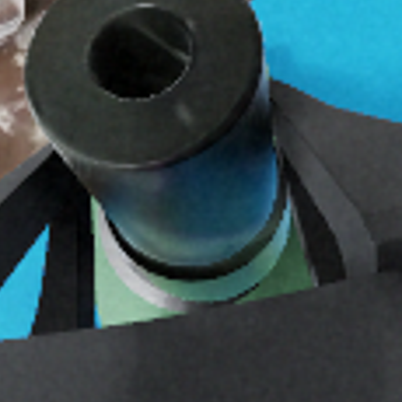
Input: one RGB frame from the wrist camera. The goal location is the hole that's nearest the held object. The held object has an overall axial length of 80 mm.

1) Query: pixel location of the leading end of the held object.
(205, 219)
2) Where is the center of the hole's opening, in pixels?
(191, 214)
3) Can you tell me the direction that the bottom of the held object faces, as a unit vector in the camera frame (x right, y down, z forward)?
[0.13, 0.51, 0.85]
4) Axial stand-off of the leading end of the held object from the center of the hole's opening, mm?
Unclear when looking along the axis: probably 8 to 28 mm. A look from the side would help.
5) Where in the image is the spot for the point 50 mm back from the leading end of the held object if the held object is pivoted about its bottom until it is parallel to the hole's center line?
(183, 179)
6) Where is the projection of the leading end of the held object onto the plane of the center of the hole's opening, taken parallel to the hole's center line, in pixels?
(210, 226)
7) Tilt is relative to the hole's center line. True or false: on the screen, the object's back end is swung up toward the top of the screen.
True
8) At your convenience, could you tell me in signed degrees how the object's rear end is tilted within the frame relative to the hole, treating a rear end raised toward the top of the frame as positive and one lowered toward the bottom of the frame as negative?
+10°
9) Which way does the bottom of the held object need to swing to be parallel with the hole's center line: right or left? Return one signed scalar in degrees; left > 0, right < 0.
+2
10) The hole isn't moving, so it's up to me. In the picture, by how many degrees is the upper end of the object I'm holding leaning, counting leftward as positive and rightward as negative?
2°
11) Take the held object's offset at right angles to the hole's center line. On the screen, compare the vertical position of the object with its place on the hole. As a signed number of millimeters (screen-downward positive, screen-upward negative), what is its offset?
+3.4 mm
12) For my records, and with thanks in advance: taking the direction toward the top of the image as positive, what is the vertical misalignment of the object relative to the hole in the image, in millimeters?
-3.4 mm
